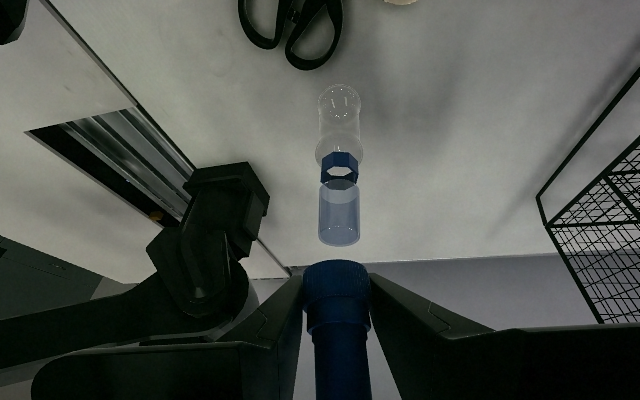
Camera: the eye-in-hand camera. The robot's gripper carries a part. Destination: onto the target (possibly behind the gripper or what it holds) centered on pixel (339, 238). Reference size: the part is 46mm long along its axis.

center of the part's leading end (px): (334, 274)
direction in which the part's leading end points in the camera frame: [-0.03, -0.74, 0.67]
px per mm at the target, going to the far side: 1.0
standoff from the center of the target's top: 19.5 mm
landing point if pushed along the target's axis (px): (335, 234)
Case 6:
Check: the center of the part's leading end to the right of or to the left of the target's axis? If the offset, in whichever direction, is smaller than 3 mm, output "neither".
neither
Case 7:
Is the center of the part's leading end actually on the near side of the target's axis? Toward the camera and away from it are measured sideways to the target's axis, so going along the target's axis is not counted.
yes
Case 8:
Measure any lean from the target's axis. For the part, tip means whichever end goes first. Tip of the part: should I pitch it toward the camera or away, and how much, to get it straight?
Toward, 5°
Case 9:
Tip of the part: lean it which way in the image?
Right
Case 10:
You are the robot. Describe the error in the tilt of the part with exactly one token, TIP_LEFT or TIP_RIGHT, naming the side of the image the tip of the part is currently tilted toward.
TIP_LEFT
